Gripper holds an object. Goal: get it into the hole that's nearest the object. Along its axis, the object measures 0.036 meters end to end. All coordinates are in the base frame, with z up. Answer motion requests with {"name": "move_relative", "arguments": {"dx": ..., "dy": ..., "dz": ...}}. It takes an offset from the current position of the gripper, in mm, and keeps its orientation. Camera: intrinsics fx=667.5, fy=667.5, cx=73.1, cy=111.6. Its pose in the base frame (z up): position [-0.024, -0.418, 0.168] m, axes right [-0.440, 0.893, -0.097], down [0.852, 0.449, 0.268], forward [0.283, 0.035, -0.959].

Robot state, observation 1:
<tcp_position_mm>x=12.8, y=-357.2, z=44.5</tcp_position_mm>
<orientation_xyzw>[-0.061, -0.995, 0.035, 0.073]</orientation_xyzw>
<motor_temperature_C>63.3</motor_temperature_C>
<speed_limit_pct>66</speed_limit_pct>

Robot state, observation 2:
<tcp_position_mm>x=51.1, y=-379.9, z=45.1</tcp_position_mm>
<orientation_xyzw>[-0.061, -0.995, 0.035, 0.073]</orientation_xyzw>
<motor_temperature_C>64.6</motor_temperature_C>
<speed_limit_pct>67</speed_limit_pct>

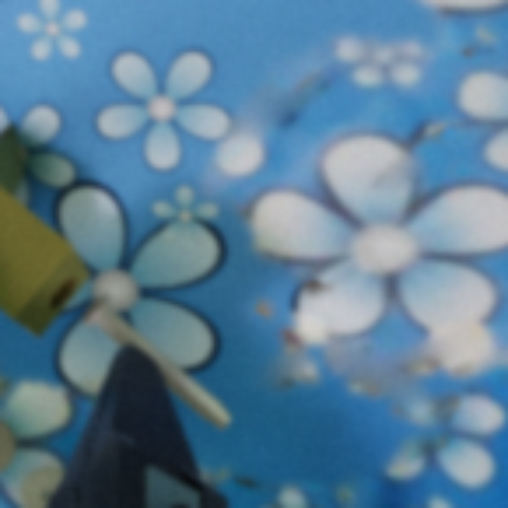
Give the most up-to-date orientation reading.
[-0.061, -0.995, 0.035, 0.073]
